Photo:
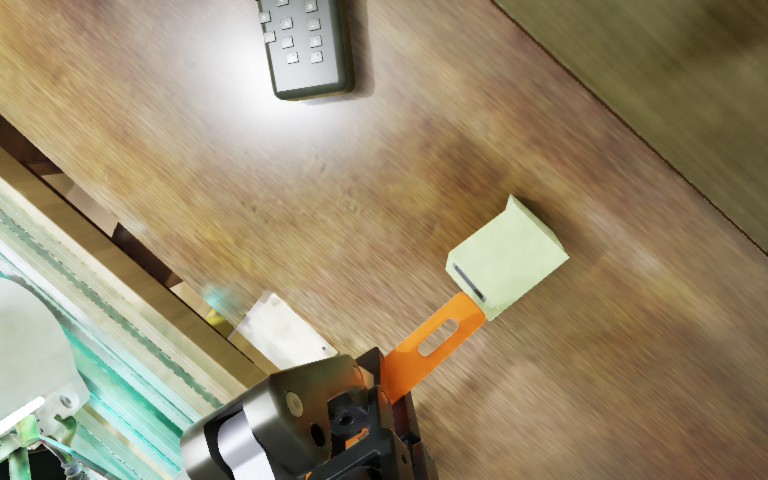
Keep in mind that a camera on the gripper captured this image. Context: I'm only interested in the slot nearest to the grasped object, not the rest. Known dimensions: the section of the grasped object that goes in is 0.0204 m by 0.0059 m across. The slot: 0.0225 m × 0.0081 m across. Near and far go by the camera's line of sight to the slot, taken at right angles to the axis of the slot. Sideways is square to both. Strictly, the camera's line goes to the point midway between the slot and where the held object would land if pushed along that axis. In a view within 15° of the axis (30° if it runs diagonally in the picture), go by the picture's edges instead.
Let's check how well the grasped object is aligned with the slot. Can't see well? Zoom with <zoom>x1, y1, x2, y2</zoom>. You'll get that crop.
<zoom>350, 220, 550, 420</zoom>
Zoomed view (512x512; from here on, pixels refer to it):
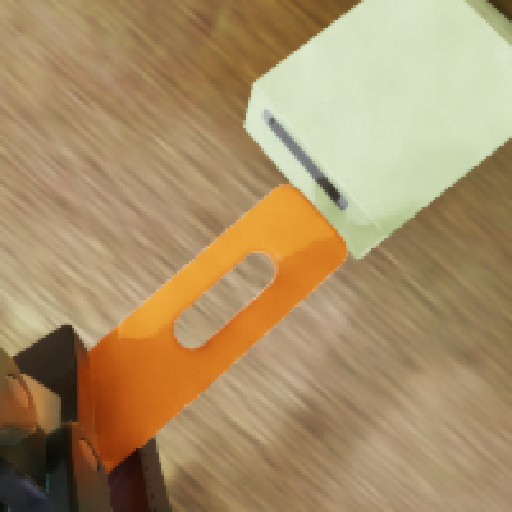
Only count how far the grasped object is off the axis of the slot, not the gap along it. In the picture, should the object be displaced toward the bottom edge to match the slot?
No
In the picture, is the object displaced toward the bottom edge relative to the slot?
Yes
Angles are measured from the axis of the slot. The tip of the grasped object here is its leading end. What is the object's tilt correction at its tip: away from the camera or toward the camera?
The tip needs 4.7° toward the camera.
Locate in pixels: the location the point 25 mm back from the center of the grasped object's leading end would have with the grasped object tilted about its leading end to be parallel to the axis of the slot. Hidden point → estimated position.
(226, 287)
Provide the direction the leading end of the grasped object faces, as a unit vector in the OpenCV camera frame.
[0.77, -0.60, 0.23]
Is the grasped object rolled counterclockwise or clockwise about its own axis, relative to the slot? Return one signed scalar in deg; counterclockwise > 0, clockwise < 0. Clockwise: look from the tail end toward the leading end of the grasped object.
-6.1
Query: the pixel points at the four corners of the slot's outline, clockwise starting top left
(271, 114), (342, 195), (336, 203), (268, 125)
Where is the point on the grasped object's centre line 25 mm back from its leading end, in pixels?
(233, 293)
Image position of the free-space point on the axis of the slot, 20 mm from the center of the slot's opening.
(231, 214)
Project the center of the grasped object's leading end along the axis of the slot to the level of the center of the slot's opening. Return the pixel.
(340, 198)
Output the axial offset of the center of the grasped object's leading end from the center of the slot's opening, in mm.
6
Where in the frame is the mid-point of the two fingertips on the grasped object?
(68, 405)
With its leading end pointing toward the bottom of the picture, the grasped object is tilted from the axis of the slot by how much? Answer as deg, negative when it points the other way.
-3.5
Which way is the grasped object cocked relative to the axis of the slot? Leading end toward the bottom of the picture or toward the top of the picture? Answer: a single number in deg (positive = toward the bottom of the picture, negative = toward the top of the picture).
-3.5
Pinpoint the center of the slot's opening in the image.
(303, 159)
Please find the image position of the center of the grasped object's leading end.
(319, 214)
